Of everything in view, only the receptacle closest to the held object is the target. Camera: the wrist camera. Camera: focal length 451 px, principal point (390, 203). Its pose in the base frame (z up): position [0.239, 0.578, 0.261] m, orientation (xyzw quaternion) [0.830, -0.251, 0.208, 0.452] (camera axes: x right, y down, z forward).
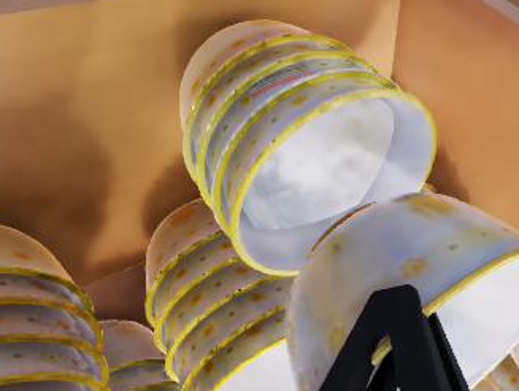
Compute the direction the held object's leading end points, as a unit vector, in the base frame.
[-0.01, -0.06, -1.00]

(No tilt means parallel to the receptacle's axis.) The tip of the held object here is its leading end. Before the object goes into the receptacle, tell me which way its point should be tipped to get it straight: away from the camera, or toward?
Toward

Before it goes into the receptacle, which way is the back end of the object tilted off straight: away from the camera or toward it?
The back end is tilted 3° toward the camera.

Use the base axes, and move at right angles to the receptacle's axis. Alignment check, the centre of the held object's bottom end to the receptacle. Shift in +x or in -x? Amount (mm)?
11.8 mm +x

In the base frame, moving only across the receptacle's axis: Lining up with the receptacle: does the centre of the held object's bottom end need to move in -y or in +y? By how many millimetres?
5.5 mm -y

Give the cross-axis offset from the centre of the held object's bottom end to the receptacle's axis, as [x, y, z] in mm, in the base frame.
[11.8, -5.5, 0.0]

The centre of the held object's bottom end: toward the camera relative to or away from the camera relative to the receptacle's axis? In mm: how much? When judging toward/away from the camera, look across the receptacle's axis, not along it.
5.9 mm toward

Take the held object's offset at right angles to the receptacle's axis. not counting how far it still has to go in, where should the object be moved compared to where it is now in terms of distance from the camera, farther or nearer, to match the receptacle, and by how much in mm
farther, 5.9 mm

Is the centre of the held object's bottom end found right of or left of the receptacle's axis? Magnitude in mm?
11.6 mm left

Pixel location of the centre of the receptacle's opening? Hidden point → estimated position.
(345, 194)

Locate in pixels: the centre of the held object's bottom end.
(360, 250)

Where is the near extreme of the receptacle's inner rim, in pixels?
(298, 129)

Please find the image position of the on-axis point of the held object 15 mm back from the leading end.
(378, 273)

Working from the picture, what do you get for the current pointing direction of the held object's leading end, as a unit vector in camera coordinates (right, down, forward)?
[-0.57, -0.61, 0.55]

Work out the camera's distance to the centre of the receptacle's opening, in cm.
23.3 cm

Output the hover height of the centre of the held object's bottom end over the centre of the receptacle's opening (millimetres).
34.1

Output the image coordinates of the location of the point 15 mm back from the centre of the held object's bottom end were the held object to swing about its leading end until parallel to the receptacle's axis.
(378, 274)

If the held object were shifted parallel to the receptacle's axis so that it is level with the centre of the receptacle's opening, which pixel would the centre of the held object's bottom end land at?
(323, 203)
